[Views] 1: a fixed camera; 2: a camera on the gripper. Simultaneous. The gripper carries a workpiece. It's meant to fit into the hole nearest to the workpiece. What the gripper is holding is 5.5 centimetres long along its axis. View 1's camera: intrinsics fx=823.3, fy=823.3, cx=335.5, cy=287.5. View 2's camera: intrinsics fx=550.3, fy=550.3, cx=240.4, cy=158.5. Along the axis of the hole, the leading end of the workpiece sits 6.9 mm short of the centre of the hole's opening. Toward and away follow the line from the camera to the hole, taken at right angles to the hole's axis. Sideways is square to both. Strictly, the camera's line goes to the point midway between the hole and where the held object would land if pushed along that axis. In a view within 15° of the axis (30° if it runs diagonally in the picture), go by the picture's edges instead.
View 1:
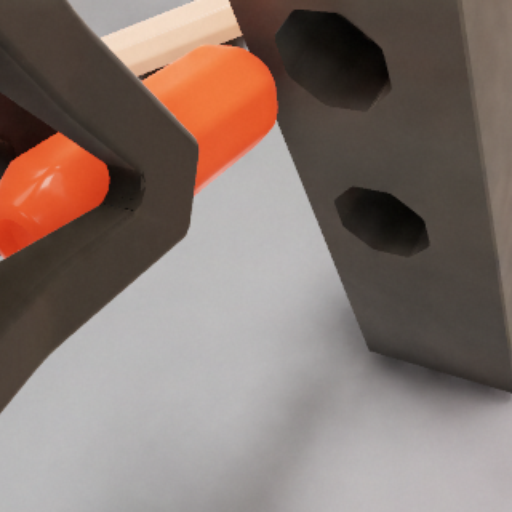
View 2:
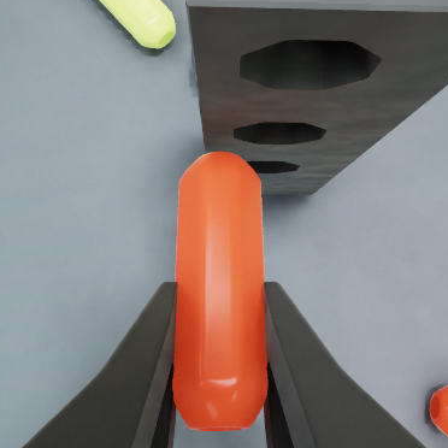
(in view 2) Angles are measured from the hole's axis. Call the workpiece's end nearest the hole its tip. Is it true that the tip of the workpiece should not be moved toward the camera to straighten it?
No
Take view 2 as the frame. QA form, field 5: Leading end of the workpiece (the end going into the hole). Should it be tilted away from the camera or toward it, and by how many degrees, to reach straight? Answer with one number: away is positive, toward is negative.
-19°
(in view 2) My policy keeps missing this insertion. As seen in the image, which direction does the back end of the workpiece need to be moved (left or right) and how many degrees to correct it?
Left, 2 degrees
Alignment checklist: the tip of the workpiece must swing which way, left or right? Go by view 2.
right
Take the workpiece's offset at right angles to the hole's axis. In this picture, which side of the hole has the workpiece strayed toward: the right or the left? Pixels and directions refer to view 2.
It has strayed toward the left.
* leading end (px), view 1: (249, 82)
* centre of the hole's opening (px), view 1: (332, 62)
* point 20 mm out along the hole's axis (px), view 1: (278, 145)
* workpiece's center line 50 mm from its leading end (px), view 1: (44, 228)
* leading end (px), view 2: (220, 163)
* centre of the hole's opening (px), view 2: (278, 134)
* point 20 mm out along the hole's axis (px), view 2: (279, 221)
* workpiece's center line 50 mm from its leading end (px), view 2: (219, 401)
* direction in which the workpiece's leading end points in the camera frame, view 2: [-0.02, -0.87, 0.50]
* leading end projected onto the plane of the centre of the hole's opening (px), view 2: (220, 133)
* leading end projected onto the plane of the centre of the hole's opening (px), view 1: (267, 56)
